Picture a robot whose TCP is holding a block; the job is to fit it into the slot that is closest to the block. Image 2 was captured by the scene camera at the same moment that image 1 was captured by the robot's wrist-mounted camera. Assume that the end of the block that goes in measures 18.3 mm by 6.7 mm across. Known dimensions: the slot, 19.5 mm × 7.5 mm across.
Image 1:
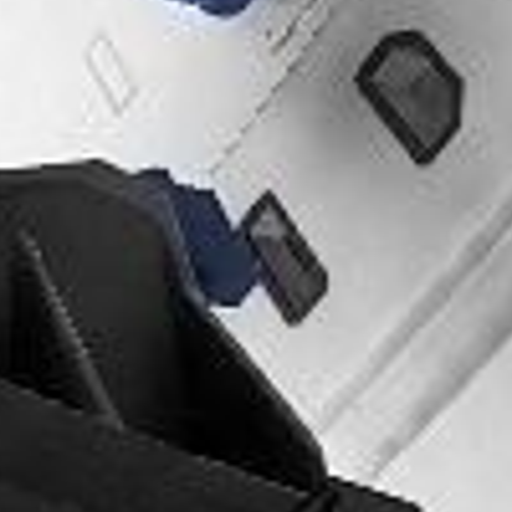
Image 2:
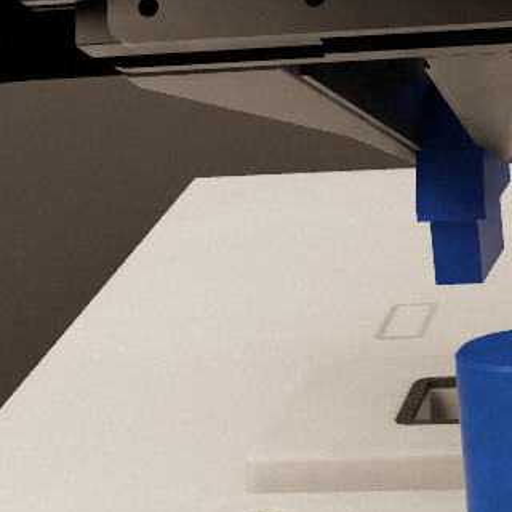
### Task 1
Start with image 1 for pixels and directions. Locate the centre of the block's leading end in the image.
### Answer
(224, 248)
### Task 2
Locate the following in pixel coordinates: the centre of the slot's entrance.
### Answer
(279, 257)
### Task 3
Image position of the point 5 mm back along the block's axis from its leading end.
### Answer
(200, 244)
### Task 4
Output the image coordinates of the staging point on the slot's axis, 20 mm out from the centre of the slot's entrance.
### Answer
(191, 243)
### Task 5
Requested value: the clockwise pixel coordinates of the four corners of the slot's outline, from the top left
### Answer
(266, 201), (319, 283), (293, 314), (242, 232)
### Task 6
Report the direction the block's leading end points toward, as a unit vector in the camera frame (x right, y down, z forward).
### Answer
[0.73, 0.23, 0.64]
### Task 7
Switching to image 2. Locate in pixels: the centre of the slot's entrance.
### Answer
(444, 399)
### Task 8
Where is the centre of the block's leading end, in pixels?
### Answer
(470, 266)
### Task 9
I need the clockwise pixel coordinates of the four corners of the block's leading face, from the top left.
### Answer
(458, 249), (504, 248), (482, 283), (435, 285)
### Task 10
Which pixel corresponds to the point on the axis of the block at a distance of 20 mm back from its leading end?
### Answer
(458, 129)
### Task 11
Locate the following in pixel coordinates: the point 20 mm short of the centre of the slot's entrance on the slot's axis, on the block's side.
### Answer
(434, 267)
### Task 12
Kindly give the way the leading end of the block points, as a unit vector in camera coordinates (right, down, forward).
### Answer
[0.12, 0.96, 0.26]
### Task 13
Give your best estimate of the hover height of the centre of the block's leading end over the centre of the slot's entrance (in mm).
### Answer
21.9 mm
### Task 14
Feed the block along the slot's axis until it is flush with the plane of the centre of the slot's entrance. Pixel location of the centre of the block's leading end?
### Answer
(481, 413)
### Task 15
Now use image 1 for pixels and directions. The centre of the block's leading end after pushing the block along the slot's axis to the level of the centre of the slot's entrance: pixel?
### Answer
(322, 262)
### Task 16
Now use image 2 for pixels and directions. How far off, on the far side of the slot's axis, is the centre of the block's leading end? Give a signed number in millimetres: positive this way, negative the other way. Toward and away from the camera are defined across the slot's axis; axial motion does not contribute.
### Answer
-8.3
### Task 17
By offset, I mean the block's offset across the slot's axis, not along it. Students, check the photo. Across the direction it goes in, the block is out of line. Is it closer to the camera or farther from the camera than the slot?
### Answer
Closer
